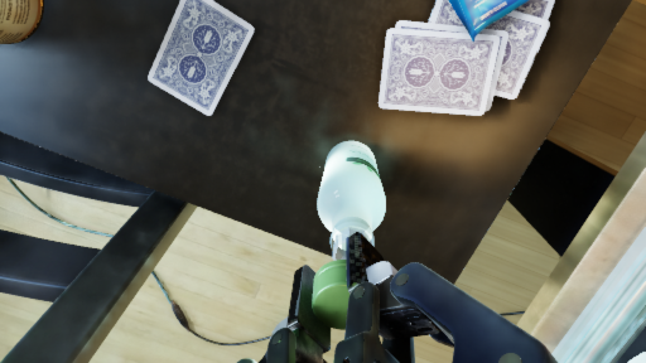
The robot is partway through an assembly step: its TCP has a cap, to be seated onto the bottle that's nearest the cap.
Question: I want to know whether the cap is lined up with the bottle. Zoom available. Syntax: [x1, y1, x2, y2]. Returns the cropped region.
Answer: [260, 180, 420, 340]
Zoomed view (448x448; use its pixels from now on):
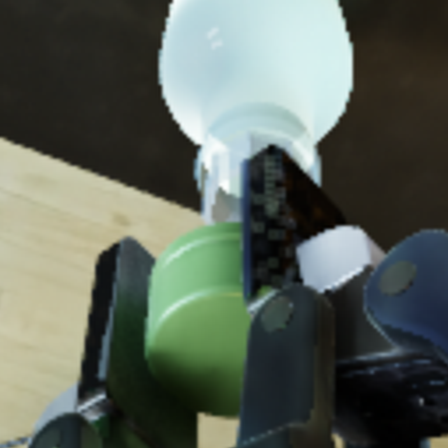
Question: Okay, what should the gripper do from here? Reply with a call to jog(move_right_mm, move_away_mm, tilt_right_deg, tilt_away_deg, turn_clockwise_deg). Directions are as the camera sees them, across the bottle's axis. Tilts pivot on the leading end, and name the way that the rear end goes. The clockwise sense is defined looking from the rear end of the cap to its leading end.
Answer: jog(4.7, 5.4, -1, -6, 0)
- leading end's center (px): (233, 287)
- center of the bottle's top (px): (259, 210)
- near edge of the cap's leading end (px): (232, 221)
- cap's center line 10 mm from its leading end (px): (233, 330)
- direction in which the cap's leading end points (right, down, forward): [0.04, -0.45, 0.89]
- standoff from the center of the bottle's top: 33 mm
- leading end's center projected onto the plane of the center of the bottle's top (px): (234, 186)
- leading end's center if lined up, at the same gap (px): (261, 315)
